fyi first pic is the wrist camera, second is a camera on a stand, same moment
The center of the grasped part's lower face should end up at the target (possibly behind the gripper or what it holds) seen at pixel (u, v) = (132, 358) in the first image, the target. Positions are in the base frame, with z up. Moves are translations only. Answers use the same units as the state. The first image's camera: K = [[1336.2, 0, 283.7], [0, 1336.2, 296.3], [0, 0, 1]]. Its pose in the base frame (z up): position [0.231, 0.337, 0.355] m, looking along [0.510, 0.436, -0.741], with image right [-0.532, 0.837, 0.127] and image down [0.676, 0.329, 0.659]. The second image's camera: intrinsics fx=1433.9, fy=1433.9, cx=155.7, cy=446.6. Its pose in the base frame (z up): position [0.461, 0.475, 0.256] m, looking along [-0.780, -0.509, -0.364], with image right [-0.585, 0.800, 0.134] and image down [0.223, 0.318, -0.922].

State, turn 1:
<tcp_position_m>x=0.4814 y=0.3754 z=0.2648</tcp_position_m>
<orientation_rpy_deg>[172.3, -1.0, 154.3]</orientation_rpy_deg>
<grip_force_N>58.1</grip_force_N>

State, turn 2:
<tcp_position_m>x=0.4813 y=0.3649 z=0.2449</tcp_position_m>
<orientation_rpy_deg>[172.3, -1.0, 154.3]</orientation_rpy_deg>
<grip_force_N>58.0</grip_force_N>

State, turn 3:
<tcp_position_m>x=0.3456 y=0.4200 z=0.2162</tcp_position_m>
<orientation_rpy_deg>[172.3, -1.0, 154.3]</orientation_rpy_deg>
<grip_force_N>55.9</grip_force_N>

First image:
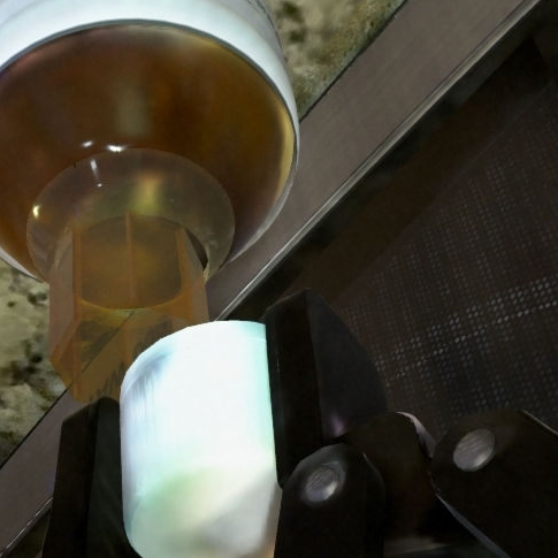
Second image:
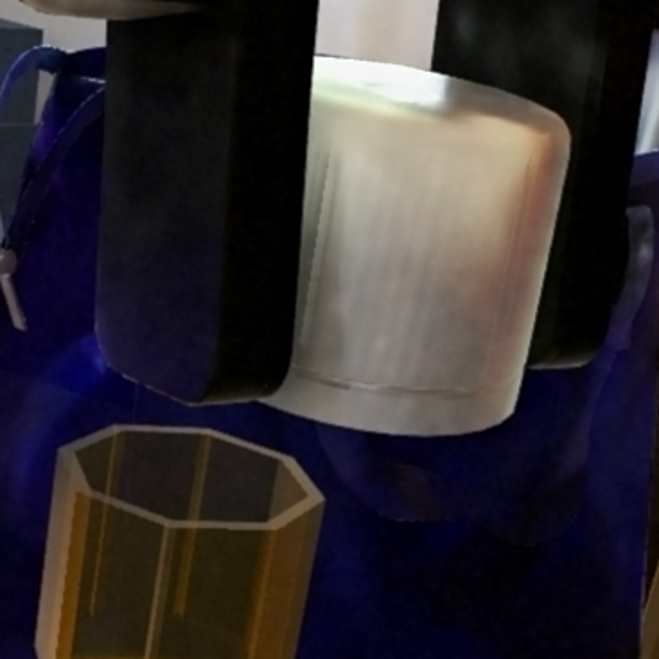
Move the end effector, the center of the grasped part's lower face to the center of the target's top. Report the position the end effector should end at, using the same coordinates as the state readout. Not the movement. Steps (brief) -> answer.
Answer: Now at x=0.3456 y=0.4200 z=0.2162
Move by x=0.0095 y=-0.0096 z=-0.0119
x: 0.3456 + 0.0095 = 0.3551
y: 0.4200 - 0.0096 = 0.4104
z: 0.2162 - 0.0119 = 0.2043
=> x=0.3551 y=0.4104 z=0.2043
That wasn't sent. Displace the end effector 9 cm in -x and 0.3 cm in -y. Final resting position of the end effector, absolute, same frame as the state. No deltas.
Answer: x=0.2556 y=0.4170 z=0.2162
